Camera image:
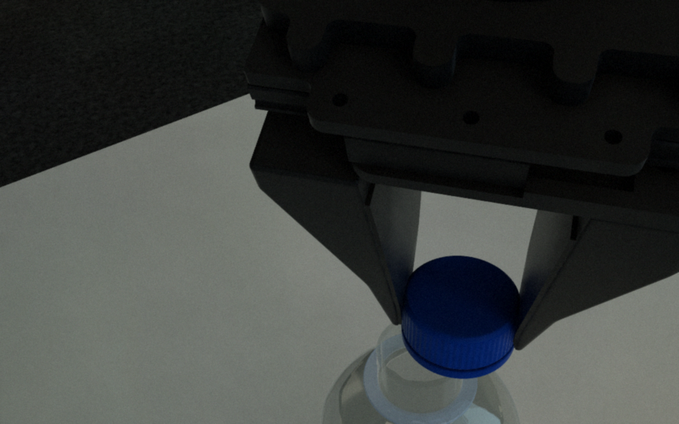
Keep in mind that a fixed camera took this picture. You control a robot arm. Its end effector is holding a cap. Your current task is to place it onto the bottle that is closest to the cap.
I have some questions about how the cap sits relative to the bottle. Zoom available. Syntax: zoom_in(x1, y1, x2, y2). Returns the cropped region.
zoom_in(300, 124, 600, 424)
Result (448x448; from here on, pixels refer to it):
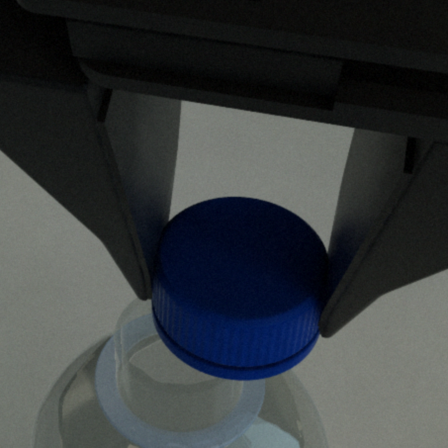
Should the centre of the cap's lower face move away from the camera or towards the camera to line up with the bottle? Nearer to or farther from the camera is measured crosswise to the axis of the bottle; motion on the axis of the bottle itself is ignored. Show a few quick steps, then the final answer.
Bottom at [235, 310], bottle at [180, 337]
Gap along the axis ≈ 3.9 mm
Pushed straight on, it lands at [234, 324]
Its miss has a component of 17.4 px away from the camera
Scale that way ≈ 4.48 px/mm
Offset = 17.4 / 4.48 = 3.9 mm
Final answer: towards
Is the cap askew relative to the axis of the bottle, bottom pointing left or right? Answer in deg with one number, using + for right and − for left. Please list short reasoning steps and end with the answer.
Bottom at [235, 310]
10 mm back along its center line: [239, 274]
If it were straight, that would be at [238, 275]
The difference has a component of 0.6 px right
At about 5.86 px/mm, that's 0.6 / 5.86 = 0.1 mm
Its back end leans asin(0.1 / 10) = 1° that way, so its bottom points left
Final answer: -1
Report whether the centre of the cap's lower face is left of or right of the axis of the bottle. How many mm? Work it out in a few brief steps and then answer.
Bottom at [235, 310], bottle at [180, 337]
Gap along the axis ≈ 3.9 mm
Pushed straight on, it lands at [234, 324]
Its miss has a component of 53.9 px right
Scale that way ≈ 5.57 px/mm
Offset = 53.9 / 5.57 = 9.7 mm
Final answer: right, 9.7 mm
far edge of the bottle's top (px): [183, 285]
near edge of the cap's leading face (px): [233, 381]
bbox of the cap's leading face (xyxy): [151, 248, 321, 381]
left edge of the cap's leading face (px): [151, 303]
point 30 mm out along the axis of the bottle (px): [182, 225]
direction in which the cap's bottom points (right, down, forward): [0.05, 0.75, 0.66]
